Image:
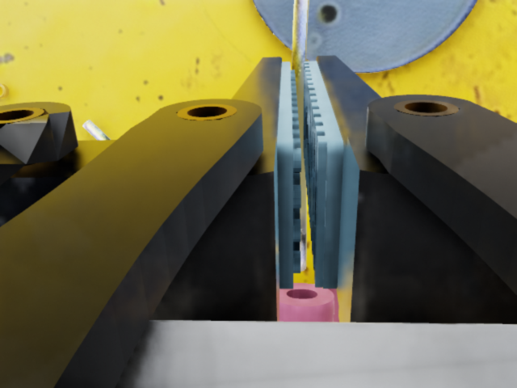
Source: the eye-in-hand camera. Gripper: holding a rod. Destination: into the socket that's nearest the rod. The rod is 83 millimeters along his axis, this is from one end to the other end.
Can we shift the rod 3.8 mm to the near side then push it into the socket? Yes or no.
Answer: No. That move goes the wrong way. Tilt the rod's back end 16° to the far side, pivoting on its leading end. Shift the rod 3.8 mm to the far side. Then push it straight in.
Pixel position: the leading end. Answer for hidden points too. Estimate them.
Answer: [300, 268]
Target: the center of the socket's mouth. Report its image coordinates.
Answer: [301, 293]
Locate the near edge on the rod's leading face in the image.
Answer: [300, 272]
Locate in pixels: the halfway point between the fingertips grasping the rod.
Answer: [299, 108]
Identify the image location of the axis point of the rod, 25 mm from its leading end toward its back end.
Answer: [301, 189]
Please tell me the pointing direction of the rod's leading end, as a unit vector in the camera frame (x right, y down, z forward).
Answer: [0.02, 0.91, 0.42]
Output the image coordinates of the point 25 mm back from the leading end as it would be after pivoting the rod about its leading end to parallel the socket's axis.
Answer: [302, 182]
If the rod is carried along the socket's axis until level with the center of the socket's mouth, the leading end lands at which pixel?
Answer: [299, 298]
